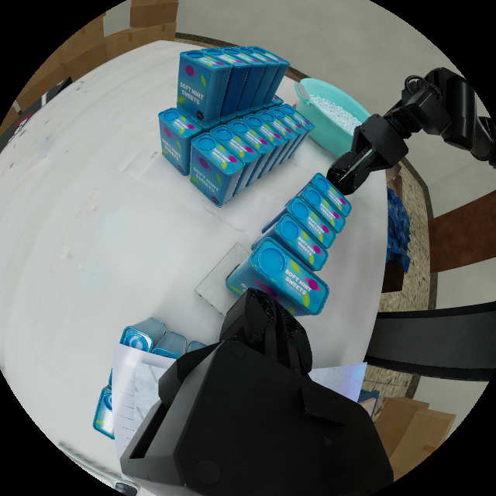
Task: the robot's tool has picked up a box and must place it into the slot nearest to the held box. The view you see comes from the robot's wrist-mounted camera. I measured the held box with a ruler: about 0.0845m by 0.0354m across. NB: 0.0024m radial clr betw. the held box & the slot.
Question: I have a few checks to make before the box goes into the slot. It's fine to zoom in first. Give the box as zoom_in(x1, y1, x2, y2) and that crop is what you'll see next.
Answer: zoom_in(190, 240, 310, 360)
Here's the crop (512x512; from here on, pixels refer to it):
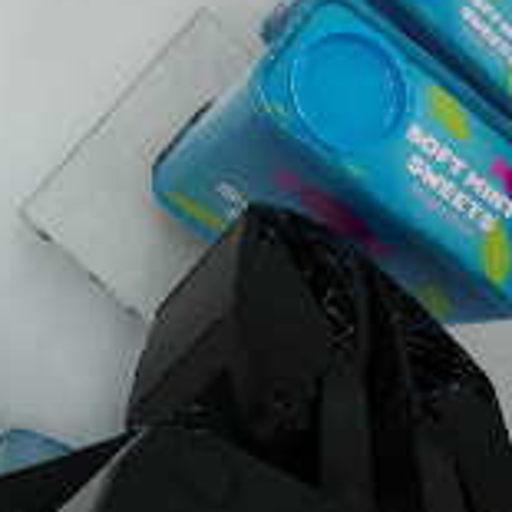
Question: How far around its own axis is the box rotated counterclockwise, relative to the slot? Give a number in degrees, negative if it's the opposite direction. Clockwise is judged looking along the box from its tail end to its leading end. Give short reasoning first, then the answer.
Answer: Across its leading end, its midline runs from (174, 146) to (379, 304)
Matched to the slot, that would run from (176, 142) to (377, 307)
So it's rolled about 2° counterclockwise
Answer: 2
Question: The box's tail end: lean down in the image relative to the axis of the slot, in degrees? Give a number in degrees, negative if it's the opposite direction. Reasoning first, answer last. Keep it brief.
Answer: Leading end at (279, 228)
50 mm back along its center line: (345, 199)
If it were straight, that would be at (341, 224)
The difference has a component of 24.6 px up in the image
At about 3.82 px/mm, that's 24.6 / 3.82 = 6.4 mm
Its tail end leans asin(6.4 / 50) = 7° that way, so its leading end points down in the image
Answer: -7
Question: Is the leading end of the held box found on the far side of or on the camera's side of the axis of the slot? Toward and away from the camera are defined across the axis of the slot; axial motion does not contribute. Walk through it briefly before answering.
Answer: Leading end at (279, 228), slot at (281, 221)
Gap along the axis ≈ 9.2 mm
Pushed straight in, it lands at (270, 229)
Its miss has a component of 11.4 px towards the camera
Scale that way ≈ 2.9 px/mm
Offset = 11.4 / 2.9 = 3.9 mm
Answer: Camera's side
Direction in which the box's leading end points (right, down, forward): [-0.31, 0.37, 0.88]
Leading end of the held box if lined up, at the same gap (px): (290, 220)
